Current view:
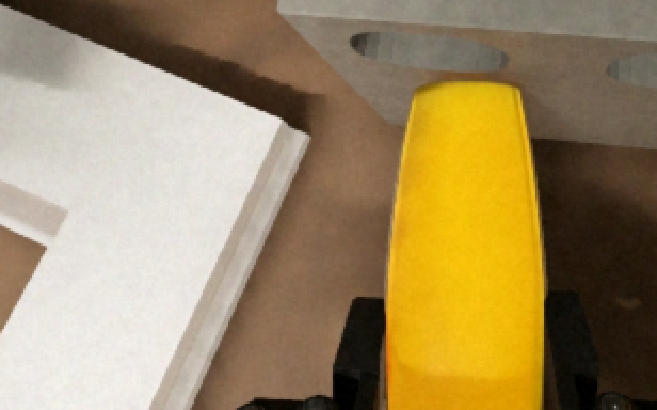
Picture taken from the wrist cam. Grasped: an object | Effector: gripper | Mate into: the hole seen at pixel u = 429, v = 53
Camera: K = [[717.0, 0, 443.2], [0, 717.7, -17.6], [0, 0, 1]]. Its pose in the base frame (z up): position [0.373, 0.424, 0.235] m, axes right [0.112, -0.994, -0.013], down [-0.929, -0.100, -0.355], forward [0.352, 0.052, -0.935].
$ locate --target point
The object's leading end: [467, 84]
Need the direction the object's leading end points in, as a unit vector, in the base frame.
[0.99, 0.09, -0.11]
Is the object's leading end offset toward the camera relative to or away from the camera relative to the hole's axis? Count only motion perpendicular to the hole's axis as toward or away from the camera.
away
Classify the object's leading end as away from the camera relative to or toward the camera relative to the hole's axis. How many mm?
19.3 mm away
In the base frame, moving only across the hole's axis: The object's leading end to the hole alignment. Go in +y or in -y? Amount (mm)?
8.1 mm +y
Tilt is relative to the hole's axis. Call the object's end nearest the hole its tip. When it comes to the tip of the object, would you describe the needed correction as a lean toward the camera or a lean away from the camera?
Toward
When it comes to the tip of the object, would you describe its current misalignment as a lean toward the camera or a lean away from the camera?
Away
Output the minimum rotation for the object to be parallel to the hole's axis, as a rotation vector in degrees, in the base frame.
[0, -7, -5]
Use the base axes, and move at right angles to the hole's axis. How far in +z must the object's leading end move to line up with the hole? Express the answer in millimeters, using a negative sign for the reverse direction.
19.6
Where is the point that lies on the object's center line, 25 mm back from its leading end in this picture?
[466, 196]
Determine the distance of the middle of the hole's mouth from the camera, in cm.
14.6 cm
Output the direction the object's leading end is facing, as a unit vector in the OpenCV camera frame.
[0.02, -0.89, 0.46]
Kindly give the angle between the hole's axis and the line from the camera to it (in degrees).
75
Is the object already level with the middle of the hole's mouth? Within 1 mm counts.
yes
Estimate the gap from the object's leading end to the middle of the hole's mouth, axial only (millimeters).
1.0
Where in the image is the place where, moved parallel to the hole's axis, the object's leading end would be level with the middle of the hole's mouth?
[467, 79]
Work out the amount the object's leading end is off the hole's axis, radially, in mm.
21.2
